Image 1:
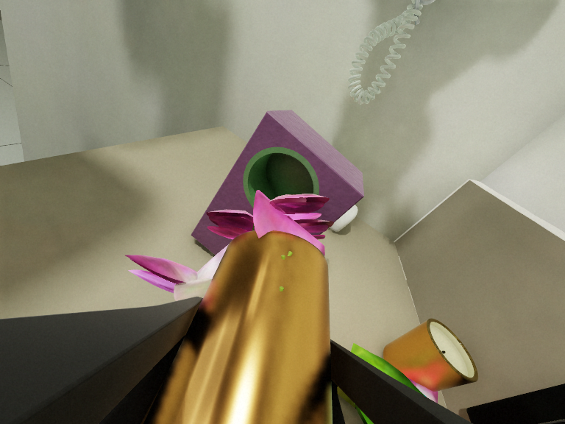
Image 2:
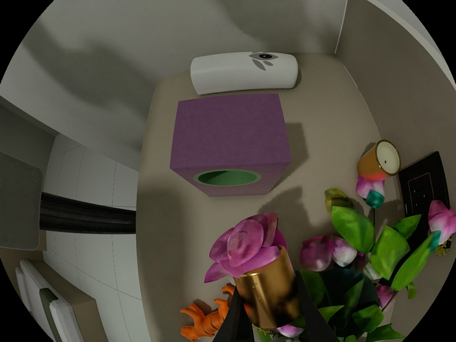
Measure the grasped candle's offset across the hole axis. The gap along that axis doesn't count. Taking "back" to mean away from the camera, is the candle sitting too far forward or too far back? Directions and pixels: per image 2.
too far forward

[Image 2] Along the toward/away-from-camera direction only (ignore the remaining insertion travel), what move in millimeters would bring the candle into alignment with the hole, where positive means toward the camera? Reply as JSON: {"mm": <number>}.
{"mm": -4.1}

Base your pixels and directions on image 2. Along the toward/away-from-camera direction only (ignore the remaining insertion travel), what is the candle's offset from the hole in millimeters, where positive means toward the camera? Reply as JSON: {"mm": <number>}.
{"mm": 4.1}

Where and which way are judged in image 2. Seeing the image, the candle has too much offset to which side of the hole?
The right

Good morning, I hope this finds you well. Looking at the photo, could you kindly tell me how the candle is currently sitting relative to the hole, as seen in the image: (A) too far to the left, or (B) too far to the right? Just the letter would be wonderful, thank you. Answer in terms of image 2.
B

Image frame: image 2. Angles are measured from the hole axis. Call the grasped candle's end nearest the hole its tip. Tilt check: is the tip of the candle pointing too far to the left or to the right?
left

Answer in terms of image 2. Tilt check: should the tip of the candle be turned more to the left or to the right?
right

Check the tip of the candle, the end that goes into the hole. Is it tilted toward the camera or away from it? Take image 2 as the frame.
Toward the camera

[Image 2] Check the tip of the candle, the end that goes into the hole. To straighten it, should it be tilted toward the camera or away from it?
Away from it
